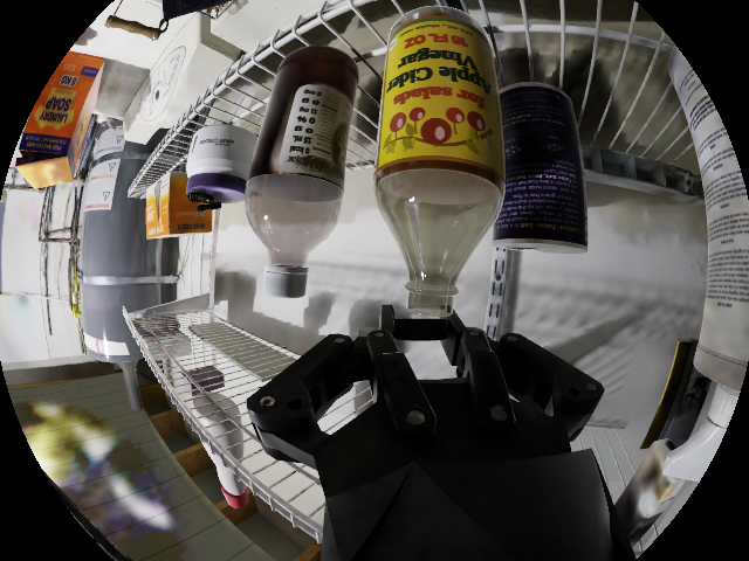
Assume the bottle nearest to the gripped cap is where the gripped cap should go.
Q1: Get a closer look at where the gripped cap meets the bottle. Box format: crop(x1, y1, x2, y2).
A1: crop(370, 260, 490, 380)
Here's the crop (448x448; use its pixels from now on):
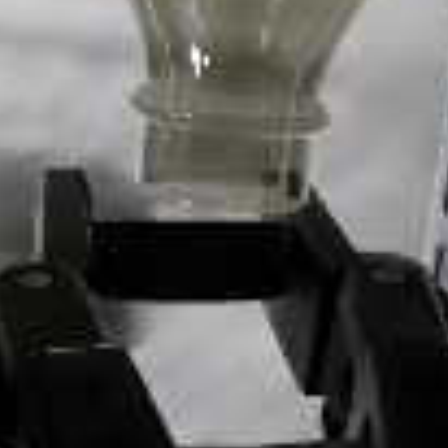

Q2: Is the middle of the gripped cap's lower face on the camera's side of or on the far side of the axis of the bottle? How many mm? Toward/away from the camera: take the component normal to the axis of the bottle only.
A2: Hard to tell from this view: somewhere between 8 mm to the far side and 24 mm to the far side. A closer look or another angle would help.

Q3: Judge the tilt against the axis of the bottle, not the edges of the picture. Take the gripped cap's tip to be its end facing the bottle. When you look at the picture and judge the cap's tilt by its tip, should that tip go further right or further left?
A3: The tip should go further right.

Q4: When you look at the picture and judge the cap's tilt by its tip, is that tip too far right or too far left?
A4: The tip is too far left.

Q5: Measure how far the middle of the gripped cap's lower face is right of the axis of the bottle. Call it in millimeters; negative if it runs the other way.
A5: -4

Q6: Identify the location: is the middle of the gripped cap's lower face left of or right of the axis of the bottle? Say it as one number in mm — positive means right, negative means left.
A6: -4

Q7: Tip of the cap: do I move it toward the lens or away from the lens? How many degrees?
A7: Toward the lens, 13°

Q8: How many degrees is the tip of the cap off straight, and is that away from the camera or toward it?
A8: 13°, away from the camera
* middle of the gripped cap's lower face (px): [190, 222]
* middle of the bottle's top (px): [220, 196]
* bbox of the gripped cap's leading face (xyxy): [91, 219, 288, 224]
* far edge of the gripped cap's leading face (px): [193, 224]
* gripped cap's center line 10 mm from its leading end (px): [189, 287]
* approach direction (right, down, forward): [0.09, -0.99, -0.07]
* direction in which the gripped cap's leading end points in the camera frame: [0.02, -0.99, 0.17]
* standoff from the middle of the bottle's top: 6 mm
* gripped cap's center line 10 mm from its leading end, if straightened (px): [182, 284]
